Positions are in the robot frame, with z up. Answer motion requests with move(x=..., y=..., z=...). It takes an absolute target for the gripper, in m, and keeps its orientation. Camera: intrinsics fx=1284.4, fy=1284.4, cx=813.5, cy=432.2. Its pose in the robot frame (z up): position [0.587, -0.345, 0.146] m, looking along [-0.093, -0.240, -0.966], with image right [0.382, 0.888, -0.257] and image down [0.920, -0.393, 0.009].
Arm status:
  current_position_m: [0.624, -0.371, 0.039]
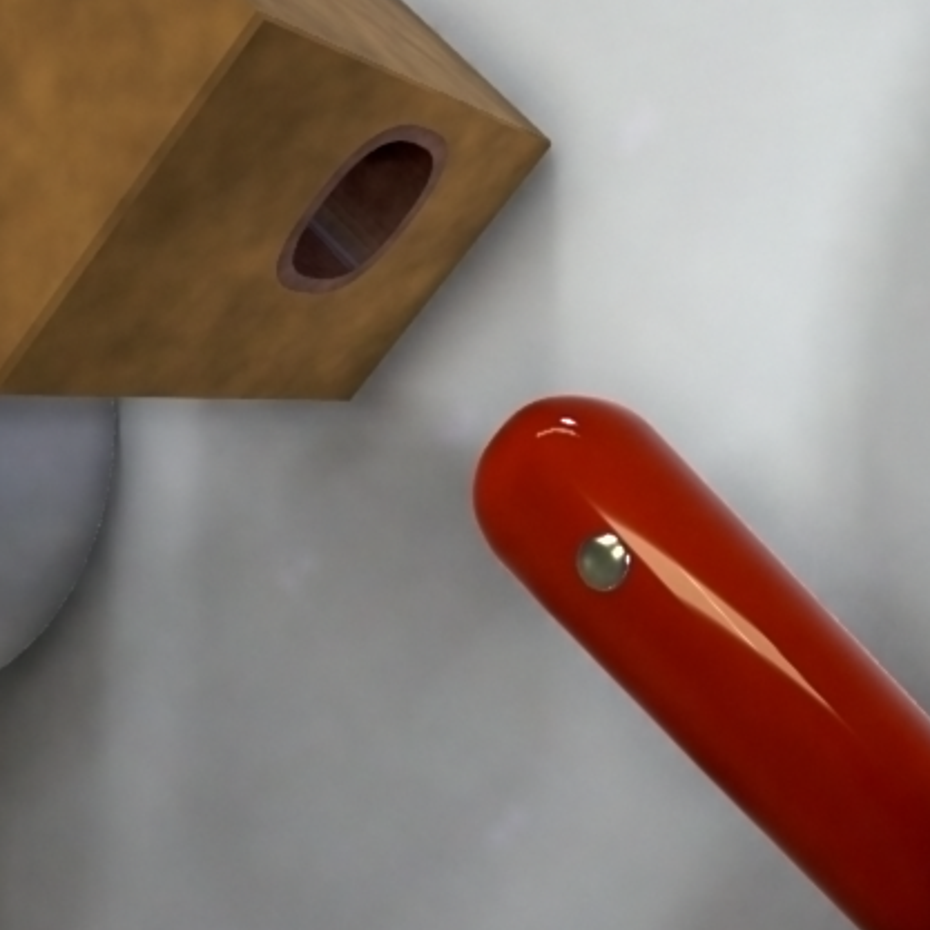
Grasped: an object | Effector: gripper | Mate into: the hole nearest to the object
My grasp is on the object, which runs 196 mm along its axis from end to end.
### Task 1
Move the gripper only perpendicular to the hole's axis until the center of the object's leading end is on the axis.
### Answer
move(x=0.624, y=-0.371, z=0.023)
